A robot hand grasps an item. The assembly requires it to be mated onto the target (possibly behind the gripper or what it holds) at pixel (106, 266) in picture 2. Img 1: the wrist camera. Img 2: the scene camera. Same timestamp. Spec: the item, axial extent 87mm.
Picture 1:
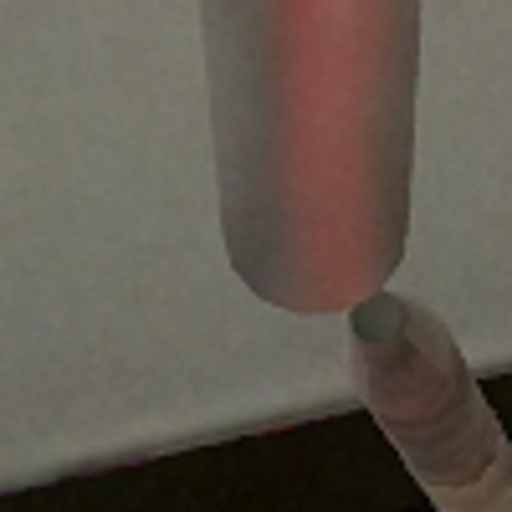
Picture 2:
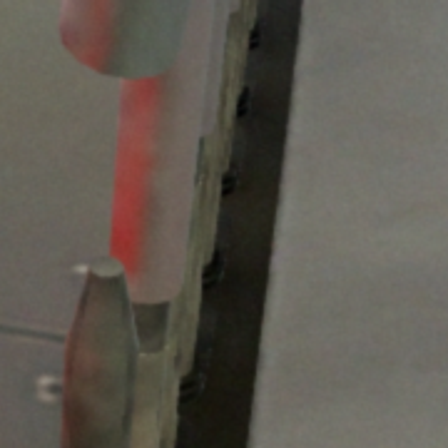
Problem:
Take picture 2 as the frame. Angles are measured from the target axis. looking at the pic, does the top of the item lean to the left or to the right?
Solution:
right
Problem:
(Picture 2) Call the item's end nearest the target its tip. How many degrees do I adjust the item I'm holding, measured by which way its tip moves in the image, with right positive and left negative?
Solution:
6°
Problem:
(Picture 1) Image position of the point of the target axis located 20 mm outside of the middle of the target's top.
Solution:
[334, 251]
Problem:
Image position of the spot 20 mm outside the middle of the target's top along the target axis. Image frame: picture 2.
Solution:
[116, 109]
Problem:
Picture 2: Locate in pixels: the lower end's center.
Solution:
[120, 37]
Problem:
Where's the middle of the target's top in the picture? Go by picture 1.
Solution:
[374, 316]
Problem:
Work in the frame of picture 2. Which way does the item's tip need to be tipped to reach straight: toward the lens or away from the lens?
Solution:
Toward the lens, by 11°.
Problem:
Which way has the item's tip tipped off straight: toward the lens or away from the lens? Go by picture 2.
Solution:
Away from the lens, by 11°.
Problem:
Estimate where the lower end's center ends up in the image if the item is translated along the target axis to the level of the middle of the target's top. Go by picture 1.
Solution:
[374, 317]
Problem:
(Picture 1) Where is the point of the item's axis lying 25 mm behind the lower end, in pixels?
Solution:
[311, 37]
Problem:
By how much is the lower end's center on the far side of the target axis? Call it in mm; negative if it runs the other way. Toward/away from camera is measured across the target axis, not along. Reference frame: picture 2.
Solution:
0.0
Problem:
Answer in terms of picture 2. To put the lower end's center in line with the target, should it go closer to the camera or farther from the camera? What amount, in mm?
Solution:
0.0 mm
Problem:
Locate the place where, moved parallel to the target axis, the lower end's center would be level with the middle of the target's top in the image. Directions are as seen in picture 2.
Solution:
[106, 266]
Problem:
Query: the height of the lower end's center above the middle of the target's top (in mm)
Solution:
28.0 mm
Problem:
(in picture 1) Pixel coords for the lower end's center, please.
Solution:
[315, 222]
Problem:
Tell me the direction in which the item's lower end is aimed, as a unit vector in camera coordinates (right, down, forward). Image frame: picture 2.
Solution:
[-0.23, 0.56, 0.80]
